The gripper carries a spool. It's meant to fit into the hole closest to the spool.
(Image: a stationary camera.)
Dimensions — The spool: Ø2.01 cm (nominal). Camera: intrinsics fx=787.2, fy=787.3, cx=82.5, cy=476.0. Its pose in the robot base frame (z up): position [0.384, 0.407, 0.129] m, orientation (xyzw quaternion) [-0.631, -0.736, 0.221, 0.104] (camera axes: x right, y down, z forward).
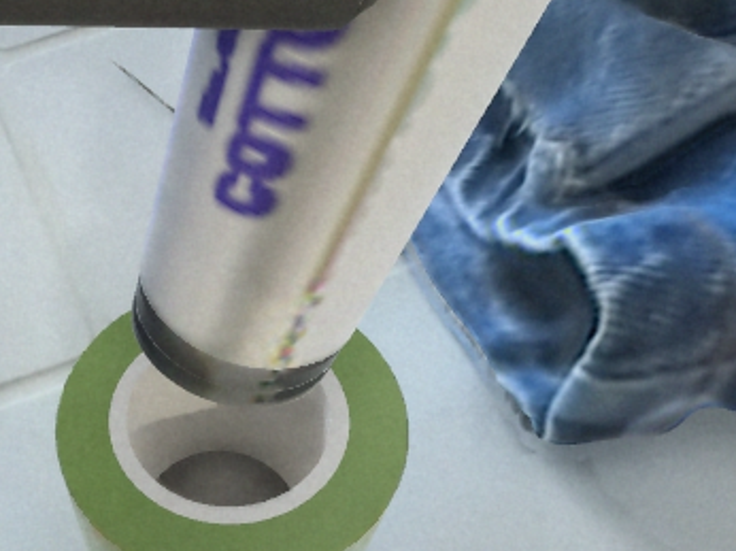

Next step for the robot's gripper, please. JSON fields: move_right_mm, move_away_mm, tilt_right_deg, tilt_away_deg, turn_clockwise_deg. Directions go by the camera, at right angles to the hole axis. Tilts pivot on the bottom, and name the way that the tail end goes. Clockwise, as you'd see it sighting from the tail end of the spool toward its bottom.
{"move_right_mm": 0.0, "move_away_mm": -0.2, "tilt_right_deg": -13, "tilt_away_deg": -7, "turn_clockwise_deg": 0}
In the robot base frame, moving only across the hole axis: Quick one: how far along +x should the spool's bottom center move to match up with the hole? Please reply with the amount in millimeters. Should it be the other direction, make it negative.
0.2
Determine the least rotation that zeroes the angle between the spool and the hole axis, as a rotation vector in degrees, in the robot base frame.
[13, 7, 0]
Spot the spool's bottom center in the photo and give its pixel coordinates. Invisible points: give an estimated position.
(231, 327)
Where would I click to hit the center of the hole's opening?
(226, 415)
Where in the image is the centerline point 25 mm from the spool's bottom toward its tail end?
(331, 78)
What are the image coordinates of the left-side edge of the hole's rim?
(126, 410)
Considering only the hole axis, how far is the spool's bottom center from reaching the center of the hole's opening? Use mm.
15.8 mm
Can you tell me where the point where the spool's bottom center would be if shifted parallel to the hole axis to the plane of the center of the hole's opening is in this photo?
(226, 414)
